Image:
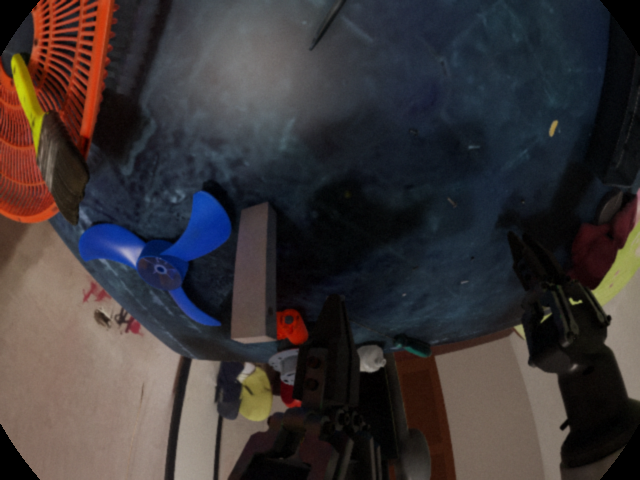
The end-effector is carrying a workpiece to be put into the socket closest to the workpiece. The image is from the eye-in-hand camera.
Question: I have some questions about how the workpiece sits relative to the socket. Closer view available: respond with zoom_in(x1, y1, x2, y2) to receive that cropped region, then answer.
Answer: zoom_in(260, 220, 400, 360)
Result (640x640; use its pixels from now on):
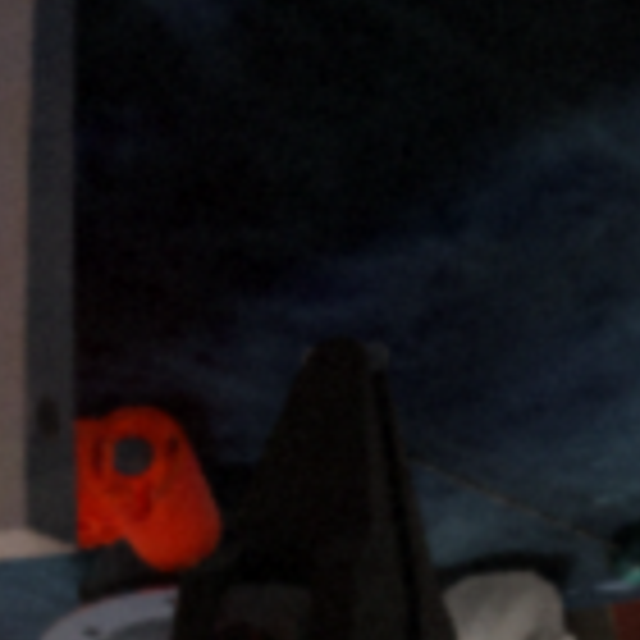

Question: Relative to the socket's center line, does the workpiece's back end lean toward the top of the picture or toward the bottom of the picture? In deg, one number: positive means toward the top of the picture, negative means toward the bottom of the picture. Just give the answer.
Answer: +5

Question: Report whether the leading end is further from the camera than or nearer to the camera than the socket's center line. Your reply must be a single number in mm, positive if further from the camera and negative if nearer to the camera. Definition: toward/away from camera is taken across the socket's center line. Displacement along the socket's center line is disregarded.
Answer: +1.6

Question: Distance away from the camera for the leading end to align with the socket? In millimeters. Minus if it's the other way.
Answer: -1.6

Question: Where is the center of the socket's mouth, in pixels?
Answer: (48, 419)

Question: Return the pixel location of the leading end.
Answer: (304, 376)

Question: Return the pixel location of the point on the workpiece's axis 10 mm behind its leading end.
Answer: (381, 354)

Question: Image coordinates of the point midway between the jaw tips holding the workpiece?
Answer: (349, 332)

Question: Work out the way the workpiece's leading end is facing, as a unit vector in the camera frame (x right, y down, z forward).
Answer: [-0.93, 0.31, 0.18]

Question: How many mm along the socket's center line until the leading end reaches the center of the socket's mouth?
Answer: 34.3 mm

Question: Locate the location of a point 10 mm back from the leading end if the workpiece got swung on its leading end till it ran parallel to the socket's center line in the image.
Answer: (383, 361)

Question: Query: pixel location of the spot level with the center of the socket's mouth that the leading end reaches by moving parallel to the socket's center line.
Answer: (53, 417)
